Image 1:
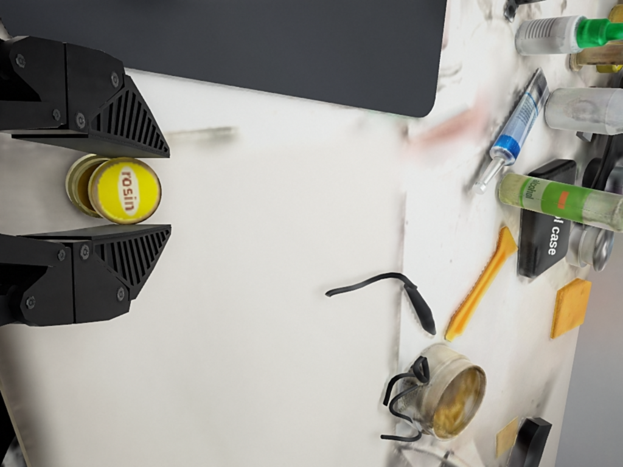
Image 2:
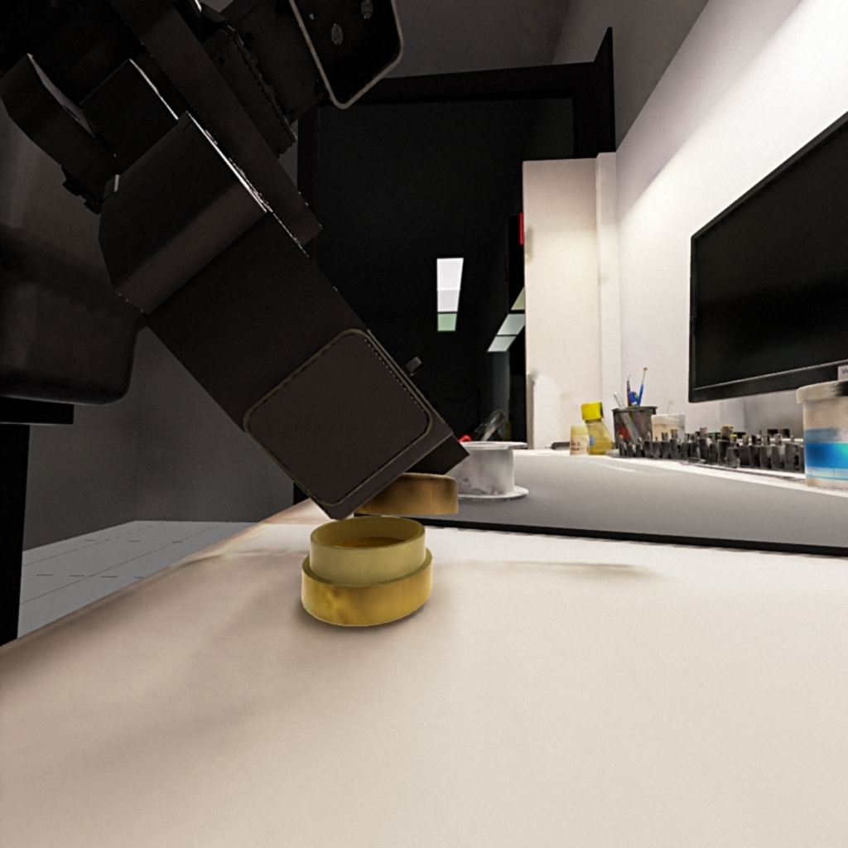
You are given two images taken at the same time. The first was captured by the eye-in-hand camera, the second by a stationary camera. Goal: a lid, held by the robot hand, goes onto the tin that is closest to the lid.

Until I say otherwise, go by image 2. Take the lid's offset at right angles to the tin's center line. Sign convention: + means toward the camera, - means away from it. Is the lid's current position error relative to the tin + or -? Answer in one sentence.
The error is +.
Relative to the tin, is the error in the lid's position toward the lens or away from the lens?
Toward the lens
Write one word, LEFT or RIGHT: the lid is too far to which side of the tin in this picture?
RIGHT
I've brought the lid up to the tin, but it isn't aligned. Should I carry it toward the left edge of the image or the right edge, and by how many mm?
The left edge, 6 mm
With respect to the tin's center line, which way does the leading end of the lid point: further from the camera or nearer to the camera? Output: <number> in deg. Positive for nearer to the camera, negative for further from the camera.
11
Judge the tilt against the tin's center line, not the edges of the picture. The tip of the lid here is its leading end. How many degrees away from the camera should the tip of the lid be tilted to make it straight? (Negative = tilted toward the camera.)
11°
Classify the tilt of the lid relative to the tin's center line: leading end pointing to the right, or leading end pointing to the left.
left
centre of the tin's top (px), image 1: (107, 189)
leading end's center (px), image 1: (124, 191)
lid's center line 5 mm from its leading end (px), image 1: (126, 191)
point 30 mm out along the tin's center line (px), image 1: (124, 202)
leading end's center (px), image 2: (394, 511)
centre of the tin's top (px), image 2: (369, 529)
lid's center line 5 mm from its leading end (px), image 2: (395, 489)
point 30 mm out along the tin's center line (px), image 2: (370, 405)
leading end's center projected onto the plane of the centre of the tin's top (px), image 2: (394, 531)
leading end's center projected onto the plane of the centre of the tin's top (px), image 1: (121, 189)
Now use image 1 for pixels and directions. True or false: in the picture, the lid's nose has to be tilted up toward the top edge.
True
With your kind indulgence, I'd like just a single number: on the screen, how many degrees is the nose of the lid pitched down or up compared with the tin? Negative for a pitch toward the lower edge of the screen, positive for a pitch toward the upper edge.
-11°
